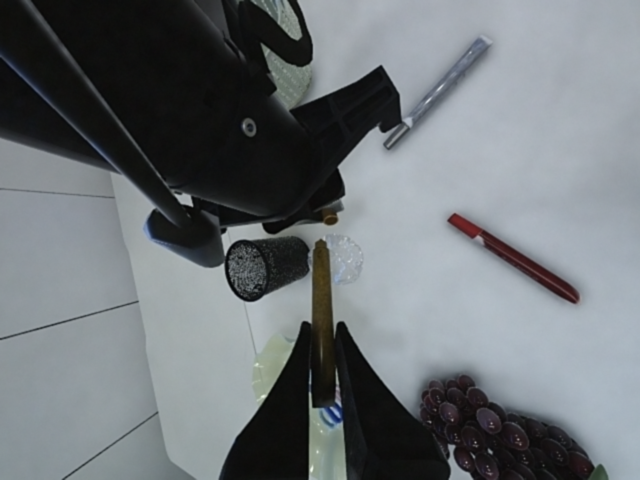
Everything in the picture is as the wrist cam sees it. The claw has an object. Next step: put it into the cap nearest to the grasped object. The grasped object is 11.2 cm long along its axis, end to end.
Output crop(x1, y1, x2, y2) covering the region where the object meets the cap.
crop(280, 200, 380, 300)
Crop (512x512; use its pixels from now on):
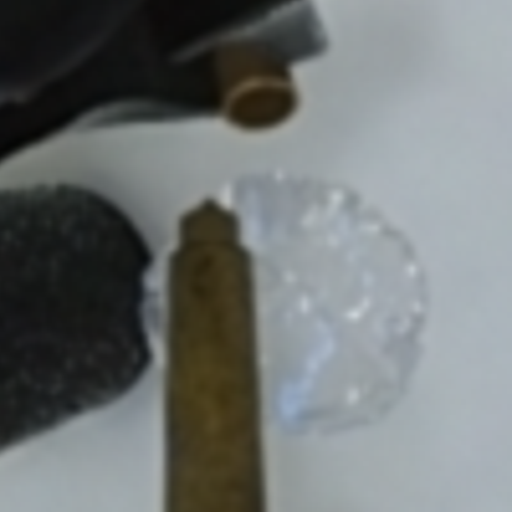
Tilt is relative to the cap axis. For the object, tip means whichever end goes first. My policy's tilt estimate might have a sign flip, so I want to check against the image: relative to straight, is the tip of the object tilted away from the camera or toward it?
The tip is tilted away from the camera.
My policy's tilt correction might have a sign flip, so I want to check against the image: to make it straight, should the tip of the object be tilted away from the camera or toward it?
The tip should be tilted toward the camera.
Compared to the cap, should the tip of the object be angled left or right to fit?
Left.
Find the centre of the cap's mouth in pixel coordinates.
(261, 107)
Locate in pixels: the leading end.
(209, 199)
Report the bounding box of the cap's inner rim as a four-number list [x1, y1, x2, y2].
[229, 84, 293, 128]
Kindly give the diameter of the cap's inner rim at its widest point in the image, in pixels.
66 px
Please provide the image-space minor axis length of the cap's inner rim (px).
41 px
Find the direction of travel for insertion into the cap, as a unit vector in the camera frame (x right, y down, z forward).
[-0.14, -0.81, 0.57]
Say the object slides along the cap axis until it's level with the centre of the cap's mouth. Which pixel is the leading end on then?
(196, 122)
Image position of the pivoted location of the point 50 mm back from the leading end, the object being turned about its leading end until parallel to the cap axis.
(258, 484)
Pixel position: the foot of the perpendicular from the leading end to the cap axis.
(278, 183)
